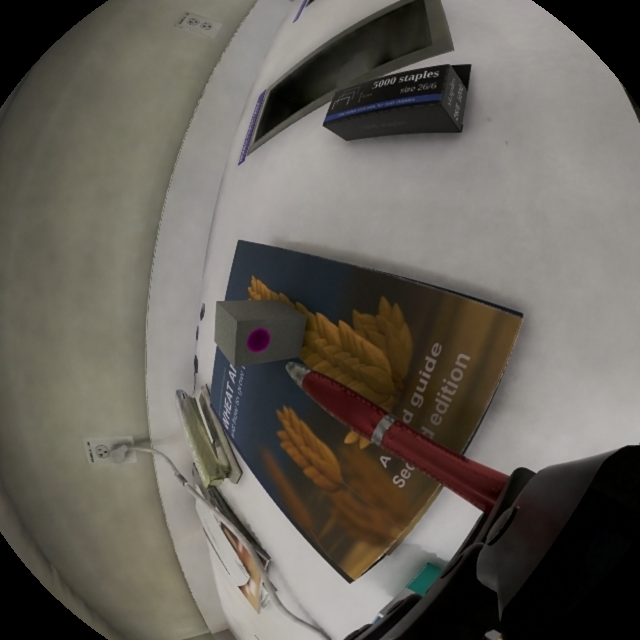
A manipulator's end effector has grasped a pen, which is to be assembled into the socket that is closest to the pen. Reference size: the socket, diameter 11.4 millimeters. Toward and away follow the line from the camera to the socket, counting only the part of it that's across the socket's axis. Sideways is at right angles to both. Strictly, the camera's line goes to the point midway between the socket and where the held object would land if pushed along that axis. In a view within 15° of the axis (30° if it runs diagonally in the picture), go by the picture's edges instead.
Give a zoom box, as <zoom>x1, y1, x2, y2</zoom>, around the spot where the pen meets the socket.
<zoom>220, 300, 350, 430</zoom>
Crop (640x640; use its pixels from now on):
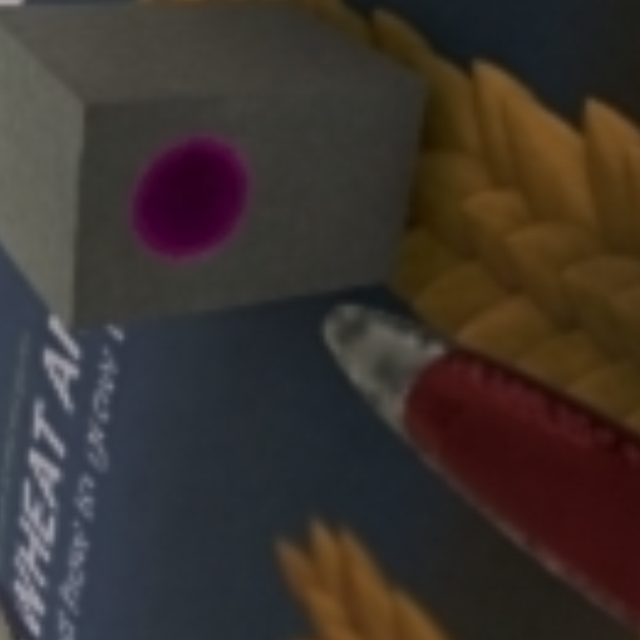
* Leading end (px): (338, 322)
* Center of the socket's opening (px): (191, 199)
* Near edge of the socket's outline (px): (158, 169)
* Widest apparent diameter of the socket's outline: 107 px
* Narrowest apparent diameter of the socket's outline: 86 px
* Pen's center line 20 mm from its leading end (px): (481, 423)
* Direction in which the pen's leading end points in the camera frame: [-0.67, -0.31, 0.67]
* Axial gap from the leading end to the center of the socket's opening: 25 mm
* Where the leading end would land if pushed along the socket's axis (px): (215, 214)

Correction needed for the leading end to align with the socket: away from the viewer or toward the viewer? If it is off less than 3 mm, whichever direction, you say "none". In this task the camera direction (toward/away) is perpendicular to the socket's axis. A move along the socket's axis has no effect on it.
Toward

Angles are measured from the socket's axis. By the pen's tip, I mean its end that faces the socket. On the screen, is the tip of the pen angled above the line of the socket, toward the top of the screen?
No

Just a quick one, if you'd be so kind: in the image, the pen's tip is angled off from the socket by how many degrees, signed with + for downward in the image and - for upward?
+3.9°
